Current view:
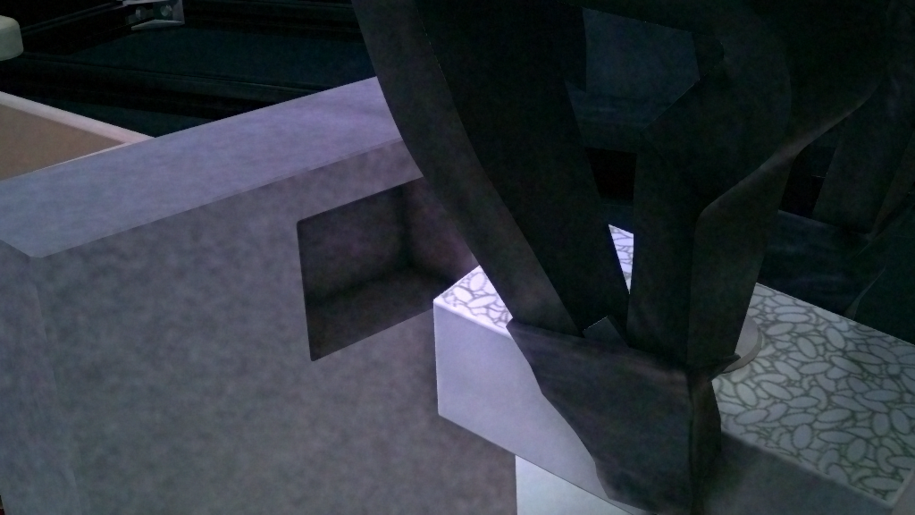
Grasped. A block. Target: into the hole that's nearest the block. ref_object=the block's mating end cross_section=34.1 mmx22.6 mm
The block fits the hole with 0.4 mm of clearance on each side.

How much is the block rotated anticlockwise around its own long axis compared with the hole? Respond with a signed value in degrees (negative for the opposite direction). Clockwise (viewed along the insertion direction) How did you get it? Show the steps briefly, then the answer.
Across its leading end, its midline runs from [498, 248] to [500, 362]
Matched to the hole, that would run from [503, 245] to [495, 365]
So it's rolled about 7° anticlockwise
Answer: +7

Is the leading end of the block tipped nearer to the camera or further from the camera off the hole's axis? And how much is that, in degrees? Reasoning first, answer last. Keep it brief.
If it were straight, the block would be seen about 50° from end-on
It's seen about 61° from end-on
Its tail end leans 61 - 50 = 11° further from the camera, so its leading end points nearer to the camera
Answer: nearer, 11°

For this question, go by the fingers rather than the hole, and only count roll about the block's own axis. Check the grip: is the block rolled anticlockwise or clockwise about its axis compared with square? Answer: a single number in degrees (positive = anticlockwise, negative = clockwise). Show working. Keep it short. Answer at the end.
Across its leading end, its midline runs from [498, 248] to [500, 362]
Square in the fingers, that would run from [503, 245] to [495, 365]
So it's rolled about 7° anticlockwise
Answer: +7

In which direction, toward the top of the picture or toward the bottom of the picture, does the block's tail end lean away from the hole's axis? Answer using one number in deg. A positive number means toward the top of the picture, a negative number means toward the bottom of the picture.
-1

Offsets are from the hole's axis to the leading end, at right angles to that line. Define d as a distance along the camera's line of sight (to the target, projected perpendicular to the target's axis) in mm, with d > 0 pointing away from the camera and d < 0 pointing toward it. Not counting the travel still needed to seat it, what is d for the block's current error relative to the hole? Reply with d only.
15.5

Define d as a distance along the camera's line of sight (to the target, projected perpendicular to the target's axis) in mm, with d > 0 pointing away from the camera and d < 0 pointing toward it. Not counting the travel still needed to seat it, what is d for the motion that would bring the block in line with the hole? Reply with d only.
-15.5
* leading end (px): [499, 307]
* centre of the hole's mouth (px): [391, 258]
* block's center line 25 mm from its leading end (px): [632, 364]
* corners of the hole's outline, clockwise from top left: [295, 221], [467, 160], [473, 290], [310, 362]
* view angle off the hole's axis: 44°
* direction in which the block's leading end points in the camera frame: [-0.79, -0.32, 0.53]
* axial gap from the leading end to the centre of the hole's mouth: 11.6 mm
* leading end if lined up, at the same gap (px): [440, 278]
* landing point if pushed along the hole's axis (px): [451, 287]
